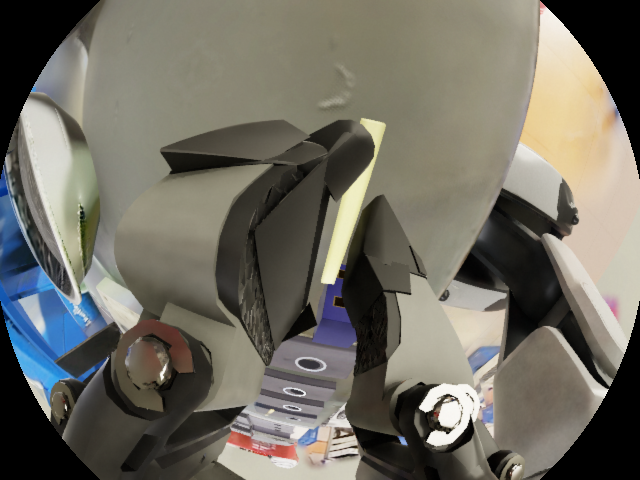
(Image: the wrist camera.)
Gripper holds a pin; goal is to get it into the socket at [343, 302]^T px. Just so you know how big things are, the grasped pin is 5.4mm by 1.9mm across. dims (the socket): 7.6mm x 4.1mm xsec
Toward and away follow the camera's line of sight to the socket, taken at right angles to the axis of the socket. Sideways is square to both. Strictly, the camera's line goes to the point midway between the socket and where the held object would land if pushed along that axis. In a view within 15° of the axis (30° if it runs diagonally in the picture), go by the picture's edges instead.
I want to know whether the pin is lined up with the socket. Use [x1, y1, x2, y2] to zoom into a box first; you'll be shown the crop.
[280, 220, 380, 320]
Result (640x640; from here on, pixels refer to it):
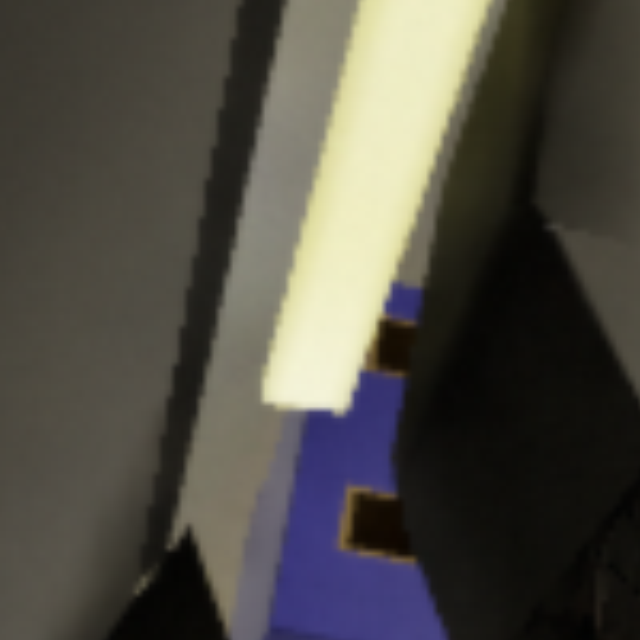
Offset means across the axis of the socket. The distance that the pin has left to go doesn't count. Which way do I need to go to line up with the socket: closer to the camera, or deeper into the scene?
Closer to the camera.
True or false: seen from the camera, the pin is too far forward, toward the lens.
False
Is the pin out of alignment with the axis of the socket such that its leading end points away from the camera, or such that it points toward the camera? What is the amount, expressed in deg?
Toward, 1 degree
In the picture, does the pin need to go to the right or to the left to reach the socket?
It needs to go to the right.
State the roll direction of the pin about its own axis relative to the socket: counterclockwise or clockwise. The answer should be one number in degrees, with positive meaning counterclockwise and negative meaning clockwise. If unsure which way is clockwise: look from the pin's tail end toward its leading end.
+6
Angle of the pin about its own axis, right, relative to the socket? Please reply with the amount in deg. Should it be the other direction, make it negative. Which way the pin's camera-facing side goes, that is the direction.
+6
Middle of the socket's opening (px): [408, 529]
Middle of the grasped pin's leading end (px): [304, 394]
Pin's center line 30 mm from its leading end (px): [398, 85]
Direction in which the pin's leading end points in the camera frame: [-0.13, 0.65, 0.75]
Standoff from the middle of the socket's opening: 2.5 mm
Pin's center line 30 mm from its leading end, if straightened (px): [399, 97]
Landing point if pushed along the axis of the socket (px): [299, 412]
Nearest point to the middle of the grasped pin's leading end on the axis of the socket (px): [416, 514]
